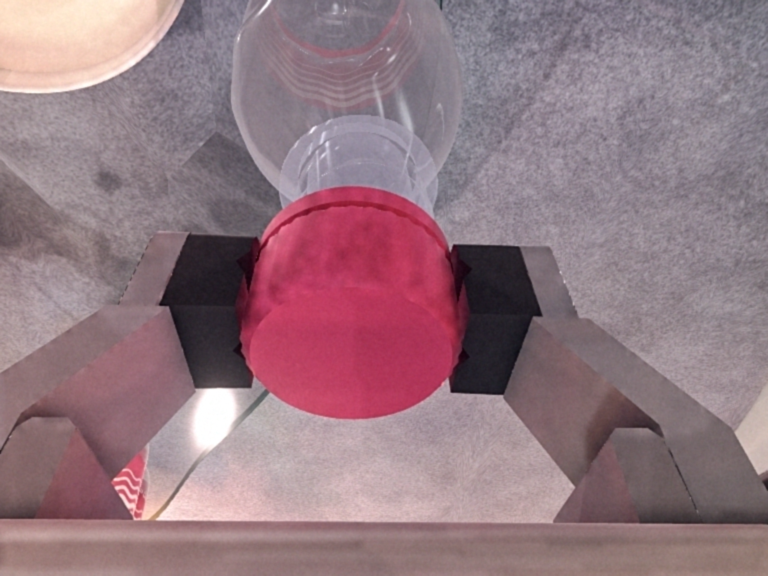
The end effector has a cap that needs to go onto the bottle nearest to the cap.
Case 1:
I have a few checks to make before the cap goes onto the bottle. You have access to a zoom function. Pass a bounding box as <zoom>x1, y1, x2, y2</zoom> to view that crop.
<zoom>210, 60, 540, 390</zoom>
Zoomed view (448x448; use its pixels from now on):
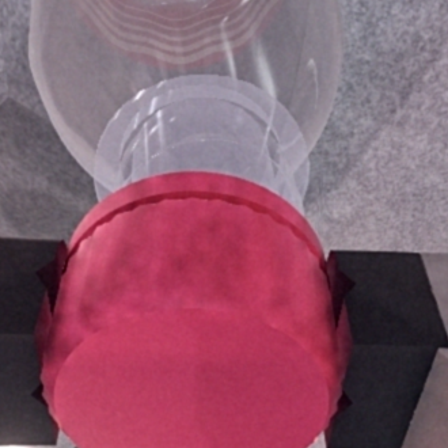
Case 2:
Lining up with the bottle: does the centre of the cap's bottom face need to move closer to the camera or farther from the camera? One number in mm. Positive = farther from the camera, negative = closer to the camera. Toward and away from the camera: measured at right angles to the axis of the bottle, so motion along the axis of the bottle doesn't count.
4.4
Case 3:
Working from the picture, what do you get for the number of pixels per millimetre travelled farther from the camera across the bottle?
5.8
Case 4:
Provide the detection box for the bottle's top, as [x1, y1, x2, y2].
[115, 169, 303, 317]
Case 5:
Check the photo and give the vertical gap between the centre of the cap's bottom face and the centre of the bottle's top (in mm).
11.8 mm
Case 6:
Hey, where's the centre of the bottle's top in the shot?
(210, 250)
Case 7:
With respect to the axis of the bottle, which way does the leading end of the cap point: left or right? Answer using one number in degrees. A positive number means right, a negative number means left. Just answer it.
4
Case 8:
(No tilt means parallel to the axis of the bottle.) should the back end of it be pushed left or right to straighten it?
right
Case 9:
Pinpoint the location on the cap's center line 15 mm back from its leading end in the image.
(193, 377)
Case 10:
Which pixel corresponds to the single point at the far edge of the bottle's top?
(216, 317)
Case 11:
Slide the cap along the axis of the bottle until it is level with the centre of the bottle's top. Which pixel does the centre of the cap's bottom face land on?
(192, 225)
